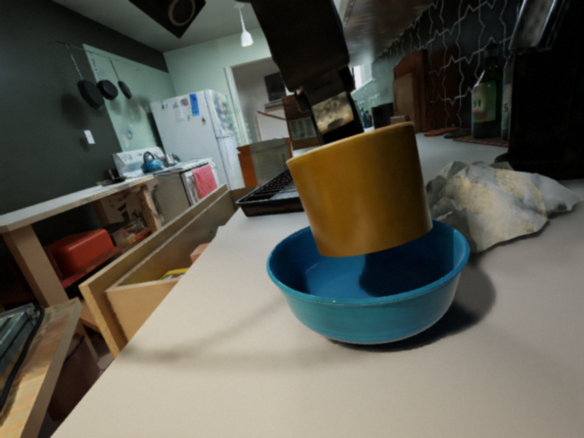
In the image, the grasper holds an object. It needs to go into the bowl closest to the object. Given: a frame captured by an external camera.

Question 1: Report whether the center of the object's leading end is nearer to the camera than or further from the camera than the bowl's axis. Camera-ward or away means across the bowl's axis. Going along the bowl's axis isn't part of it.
Nearer

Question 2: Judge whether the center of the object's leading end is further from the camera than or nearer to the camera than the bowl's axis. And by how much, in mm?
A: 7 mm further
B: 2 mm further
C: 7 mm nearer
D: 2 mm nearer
C

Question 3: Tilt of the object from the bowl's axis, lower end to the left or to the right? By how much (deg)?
7 degrees right

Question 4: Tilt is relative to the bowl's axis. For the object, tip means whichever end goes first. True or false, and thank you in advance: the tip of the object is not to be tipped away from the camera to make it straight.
False

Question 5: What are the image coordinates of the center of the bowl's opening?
[358, 244]

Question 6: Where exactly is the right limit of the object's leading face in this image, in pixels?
[431, 223]

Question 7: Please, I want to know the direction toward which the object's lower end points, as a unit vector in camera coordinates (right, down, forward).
[0.28, 0.95, 0.12]

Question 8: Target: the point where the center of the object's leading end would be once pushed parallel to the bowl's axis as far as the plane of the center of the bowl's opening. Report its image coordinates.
[373, 247]

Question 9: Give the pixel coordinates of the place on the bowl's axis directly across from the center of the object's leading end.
[357, 234]
